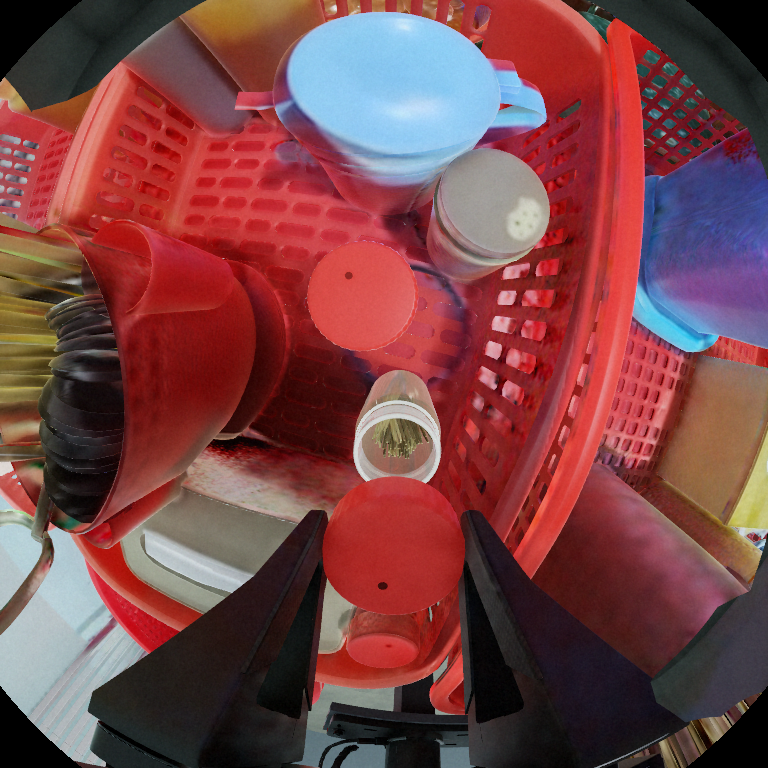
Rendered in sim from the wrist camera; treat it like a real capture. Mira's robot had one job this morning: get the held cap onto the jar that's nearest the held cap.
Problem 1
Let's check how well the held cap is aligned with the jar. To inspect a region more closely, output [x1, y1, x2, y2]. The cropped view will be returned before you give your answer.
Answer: [260, 380, 540, 660]
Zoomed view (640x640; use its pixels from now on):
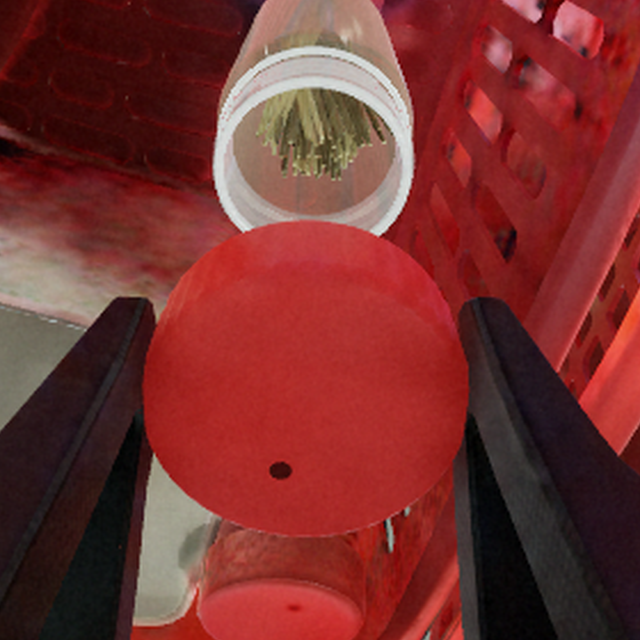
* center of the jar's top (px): x=312, y=173
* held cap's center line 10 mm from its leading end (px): x=305, y=393
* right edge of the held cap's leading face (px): x=455, y=360
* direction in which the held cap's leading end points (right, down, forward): [0.03, -0.03, 1.00]
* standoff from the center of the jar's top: 32.0 mm
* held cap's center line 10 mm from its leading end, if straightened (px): x=303, y=402
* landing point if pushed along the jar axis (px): x=311, y=253
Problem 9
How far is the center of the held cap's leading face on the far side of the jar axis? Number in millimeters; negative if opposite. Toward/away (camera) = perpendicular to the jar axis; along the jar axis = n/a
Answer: 15.7
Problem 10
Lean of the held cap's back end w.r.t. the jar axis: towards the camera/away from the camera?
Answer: towards
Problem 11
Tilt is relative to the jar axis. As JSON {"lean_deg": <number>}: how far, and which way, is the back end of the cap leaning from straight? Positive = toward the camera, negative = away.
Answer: {"lean_deg": 9}
